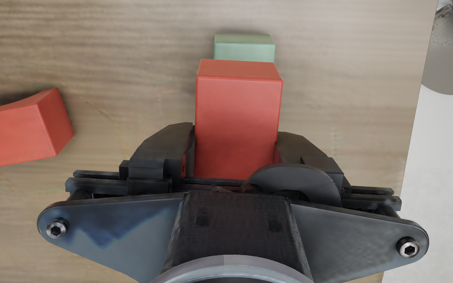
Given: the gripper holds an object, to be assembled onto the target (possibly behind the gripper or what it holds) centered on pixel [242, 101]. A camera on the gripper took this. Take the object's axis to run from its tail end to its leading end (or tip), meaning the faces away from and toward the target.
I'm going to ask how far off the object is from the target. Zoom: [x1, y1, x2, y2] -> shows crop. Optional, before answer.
[70, 0, 340, 270]
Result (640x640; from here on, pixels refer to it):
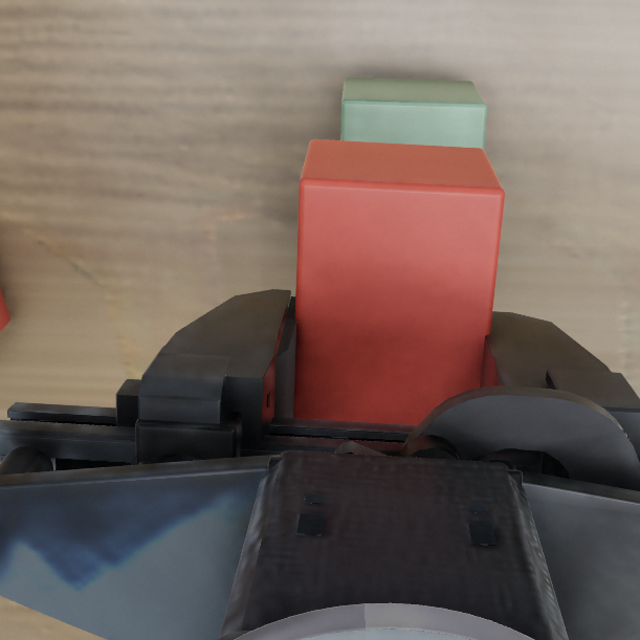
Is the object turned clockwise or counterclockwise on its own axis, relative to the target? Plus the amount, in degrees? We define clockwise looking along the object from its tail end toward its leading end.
clockwise, 1 degree
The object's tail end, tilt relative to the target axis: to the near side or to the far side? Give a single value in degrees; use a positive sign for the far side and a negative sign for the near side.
-1
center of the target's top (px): x=408, y=240
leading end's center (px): x=386, y=306
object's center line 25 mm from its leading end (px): x=389, y=362
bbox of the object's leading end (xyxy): [299, 137, 484, 456]
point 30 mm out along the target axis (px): x=414, y=288
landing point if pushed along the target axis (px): x=383, y=242
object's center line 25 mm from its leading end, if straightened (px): x=389, y=364
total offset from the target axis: 5.4 mm
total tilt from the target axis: 1 degree
